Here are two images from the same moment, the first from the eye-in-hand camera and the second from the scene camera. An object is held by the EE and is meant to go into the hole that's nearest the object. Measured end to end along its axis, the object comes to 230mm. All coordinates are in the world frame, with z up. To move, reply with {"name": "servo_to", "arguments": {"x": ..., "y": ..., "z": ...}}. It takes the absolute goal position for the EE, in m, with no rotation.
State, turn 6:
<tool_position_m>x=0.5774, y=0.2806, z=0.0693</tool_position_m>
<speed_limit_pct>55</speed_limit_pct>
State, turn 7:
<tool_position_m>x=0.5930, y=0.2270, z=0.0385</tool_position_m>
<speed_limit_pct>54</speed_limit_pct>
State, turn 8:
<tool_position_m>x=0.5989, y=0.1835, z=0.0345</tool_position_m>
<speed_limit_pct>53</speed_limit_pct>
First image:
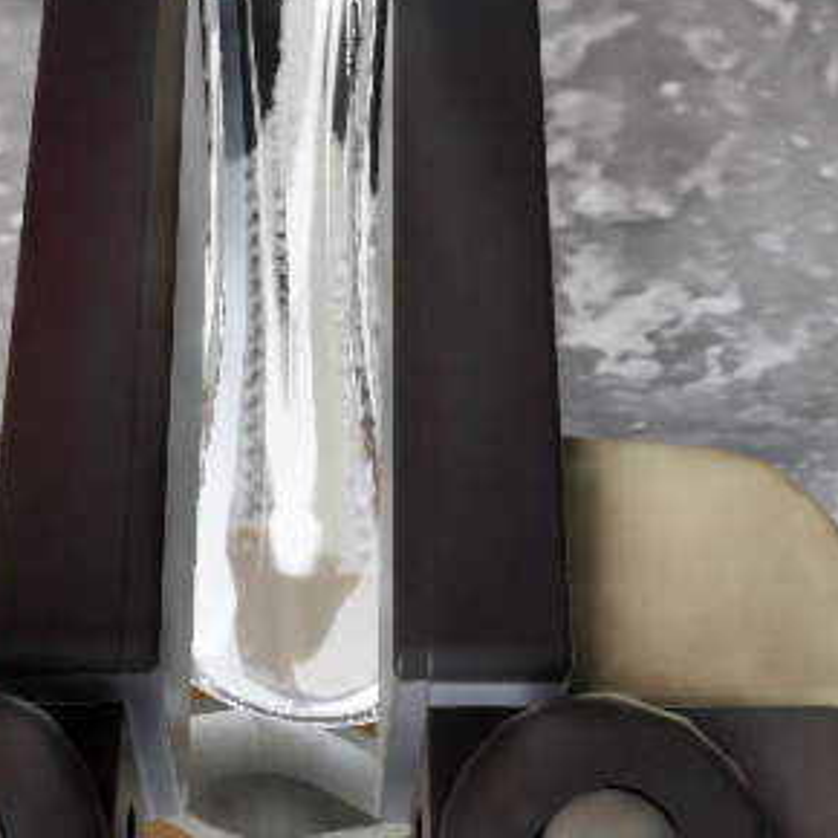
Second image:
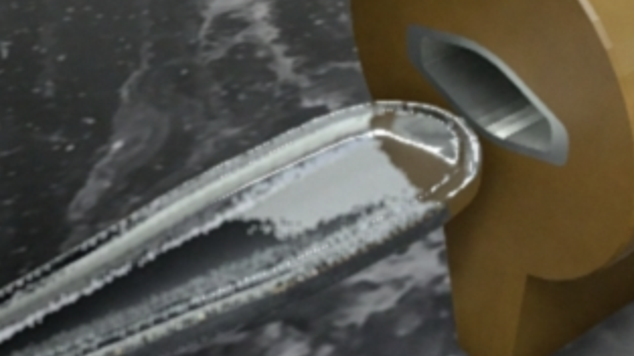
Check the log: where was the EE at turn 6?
x=0.5774, y=0.2806, z=0.0693
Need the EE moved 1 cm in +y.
{"name": "servo_to", "arguments": {"x": 0.5989, "y": 0.1935, "z": 0.0345}}
